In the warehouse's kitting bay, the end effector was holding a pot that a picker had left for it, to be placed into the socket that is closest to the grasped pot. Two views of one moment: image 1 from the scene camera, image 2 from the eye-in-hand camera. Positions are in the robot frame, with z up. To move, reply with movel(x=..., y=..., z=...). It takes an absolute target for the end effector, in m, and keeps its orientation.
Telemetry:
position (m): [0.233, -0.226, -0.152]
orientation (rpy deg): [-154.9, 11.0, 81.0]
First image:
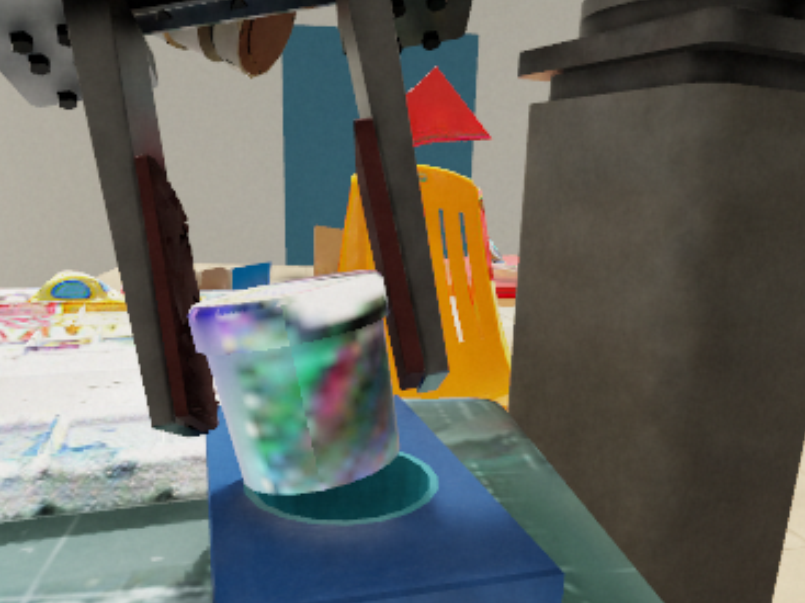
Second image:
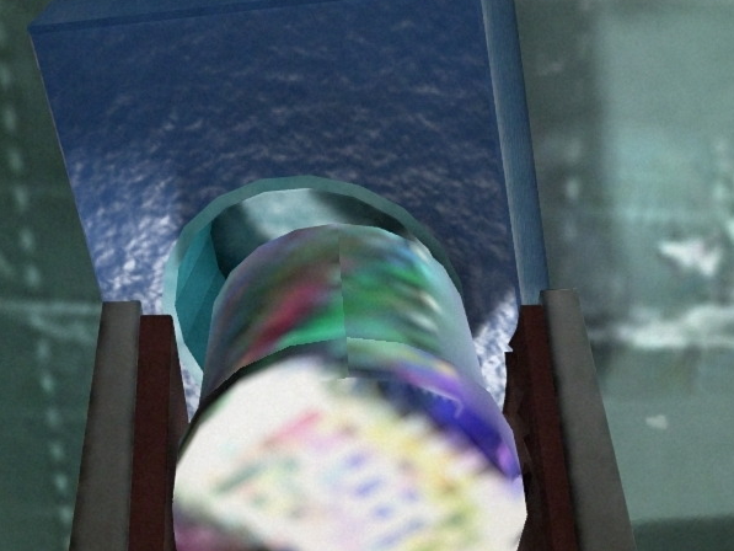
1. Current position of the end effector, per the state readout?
[0.233, -0.226, -0.152]
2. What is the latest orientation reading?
[-154.9, 11.0, 81.0]
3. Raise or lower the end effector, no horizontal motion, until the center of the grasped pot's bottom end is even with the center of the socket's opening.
movel(x=0.233, y=-0.226, z=-0.156)
